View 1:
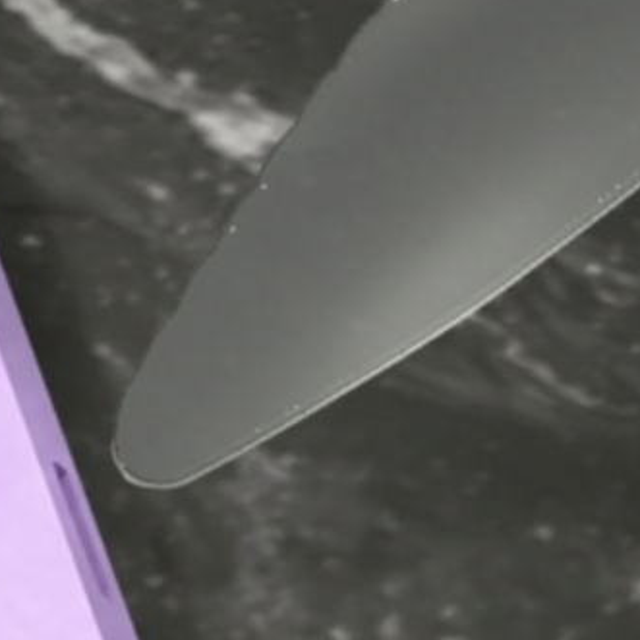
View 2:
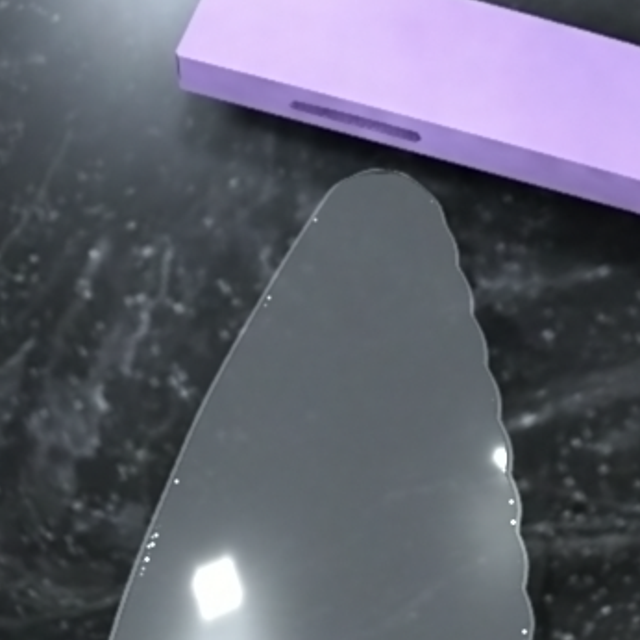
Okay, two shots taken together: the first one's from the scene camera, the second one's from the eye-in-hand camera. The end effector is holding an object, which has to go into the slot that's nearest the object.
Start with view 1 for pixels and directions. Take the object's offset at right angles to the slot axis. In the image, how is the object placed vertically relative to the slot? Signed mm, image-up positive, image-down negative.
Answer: +3.8 mm
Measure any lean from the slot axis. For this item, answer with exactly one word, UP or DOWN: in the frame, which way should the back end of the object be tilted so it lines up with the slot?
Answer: DOWN
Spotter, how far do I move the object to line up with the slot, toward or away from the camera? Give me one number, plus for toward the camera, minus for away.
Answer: +7.5 mm
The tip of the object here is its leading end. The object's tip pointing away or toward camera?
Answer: toward
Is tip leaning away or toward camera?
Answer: toward
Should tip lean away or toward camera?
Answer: away
